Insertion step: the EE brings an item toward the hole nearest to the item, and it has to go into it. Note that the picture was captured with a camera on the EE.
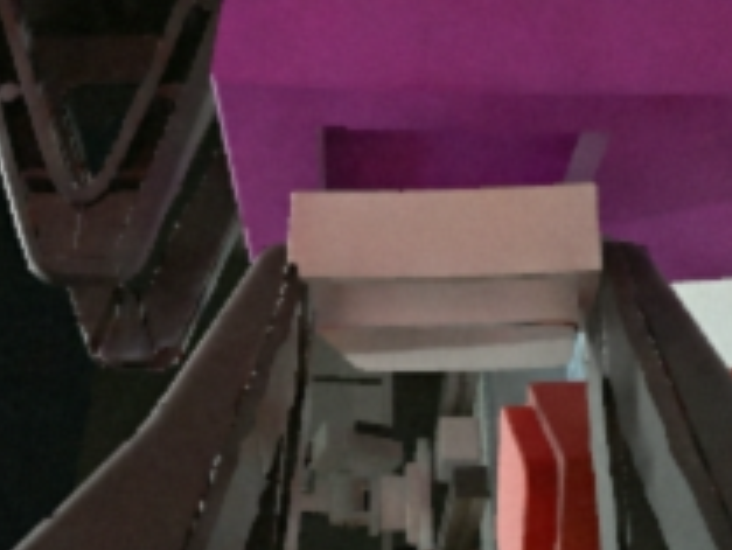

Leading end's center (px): [453, 235]
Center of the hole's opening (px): [453, 200]
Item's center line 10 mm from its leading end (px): [454, 316]

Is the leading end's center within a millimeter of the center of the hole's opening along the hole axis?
No
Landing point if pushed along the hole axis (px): [452, 189]
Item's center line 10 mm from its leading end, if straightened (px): [456, 312]

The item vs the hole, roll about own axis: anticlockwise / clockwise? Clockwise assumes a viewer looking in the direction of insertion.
Anticlockwise

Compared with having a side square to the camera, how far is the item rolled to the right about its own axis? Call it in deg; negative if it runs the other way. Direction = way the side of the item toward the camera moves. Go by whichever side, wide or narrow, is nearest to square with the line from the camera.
-4

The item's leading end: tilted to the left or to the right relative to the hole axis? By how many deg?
Right, 1 degree

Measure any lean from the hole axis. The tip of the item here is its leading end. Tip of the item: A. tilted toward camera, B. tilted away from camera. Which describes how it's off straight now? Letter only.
A

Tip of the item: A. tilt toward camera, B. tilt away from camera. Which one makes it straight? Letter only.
B

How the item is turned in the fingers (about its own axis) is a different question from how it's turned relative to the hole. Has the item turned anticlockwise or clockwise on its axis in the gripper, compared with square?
Anticlockwise

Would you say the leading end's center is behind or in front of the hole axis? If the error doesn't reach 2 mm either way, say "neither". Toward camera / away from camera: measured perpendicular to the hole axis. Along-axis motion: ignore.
In front

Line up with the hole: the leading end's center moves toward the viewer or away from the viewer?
Away
